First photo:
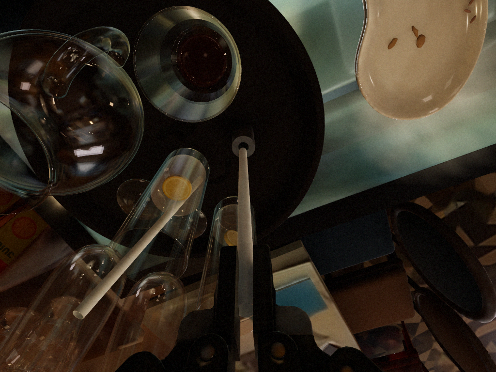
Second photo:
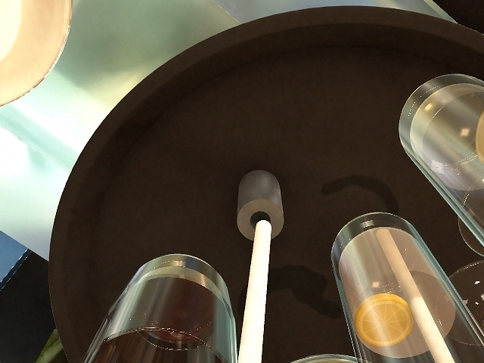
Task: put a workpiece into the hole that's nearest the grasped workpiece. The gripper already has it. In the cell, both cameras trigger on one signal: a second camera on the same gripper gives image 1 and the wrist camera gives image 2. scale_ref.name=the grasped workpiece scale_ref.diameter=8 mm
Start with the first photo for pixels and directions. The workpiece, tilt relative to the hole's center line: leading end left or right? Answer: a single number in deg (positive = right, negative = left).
0
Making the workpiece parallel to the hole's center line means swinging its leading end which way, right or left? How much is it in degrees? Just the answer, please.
0°
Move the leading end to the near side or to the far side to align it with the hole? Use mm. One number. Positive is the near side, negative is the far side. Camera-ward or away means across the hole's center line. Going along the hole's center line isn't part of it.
1.4
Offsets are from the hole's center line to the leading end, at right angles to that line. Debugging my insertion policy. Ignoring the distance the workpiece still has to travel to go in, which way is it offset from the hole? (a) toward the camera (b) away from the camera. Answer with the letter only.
b
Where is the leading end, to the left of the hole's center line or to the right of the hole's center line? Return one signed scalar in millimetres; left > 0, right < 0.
0.7
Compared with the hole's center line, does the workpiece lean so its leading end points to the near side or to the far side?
Far side
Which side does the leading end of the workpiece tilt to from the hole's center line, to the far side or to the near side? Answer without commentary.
Far side
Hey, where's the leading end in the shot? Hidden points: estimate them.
(242, 151)
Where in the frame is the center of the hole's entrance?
(243, 147)
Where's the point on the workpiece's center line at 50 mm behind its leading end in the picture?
(243, 168)
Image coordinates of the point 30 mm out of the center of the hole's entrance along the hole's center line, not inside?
(243, 158)
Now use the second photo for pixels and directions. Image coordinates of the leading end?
(263, 227)
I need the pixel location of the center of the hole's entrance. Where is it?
(260, 220)
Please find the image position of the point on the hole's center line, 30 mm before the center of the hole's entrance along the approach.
(261, 245)
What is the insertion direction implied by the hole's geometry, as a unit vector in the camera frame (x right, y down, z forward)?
[0.02, -0.34, 0.94]
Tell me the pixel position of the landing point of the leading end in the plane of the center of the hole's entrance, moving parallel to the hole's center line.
(263, 220)
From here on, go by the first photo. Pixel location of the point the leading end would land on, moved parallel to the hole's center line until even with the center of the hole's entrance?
(242, 148)
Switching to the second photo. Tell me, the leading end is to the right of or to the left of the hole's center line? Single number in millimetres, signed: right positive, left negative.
1.6
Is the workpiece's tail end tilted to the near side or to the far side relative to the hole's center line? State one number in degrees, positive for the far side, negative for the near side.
2
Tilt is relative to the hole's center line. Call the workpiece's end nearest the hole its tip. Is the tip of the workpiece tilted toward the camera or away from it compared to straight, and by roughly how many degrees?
Toward the camera, 2°
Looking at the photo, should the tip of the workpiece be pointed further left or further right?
It should be pointed further left.
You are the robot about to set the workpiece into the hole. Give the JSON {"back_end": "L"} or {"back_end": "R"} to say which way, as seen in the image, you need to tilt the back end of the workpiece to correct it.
{"back_end": "R"}
